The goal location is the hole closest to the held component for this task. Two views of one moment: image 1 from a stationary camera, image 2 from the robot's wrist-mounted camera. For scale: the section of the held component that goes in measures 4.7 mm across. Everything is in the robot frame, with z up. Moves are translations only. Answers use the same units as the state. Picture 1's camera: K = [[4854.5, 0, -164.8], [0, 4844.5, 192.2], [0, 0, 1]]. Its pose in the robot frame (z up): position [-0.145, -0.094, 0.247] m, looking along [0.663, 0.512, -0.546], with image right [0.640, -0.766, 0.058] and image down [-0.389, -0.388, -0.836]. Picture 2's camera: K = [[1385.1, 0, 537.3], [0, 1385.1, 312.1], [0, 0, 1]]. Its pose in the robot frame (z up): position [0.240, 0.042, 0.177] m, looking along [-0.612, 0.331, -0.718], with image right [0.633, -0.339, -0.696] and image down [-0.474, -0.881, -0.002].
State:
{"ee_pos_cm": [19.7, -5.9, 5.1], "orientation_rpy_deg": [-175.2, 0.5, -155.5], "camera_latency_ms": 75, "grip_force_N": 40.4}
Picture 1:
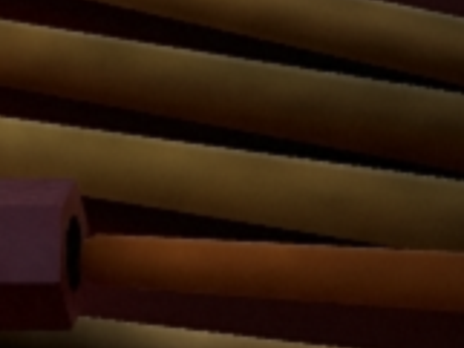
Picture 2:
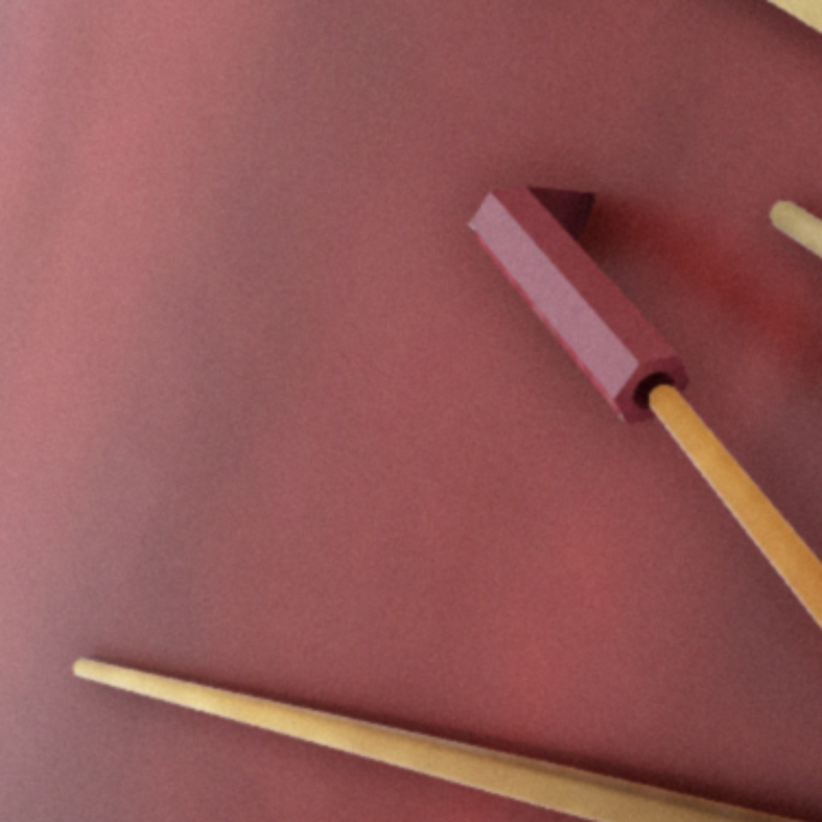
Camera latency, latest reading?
75 ms

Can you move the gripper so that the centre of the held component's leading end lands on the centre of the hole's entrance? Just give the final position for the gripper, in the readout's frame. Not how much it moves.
[19.7, -5.8, 5.1]

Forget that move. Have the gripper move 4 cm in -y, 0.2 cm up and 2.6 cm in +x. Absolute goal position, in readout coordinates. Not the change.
[22.3, -9.9, 5.3]
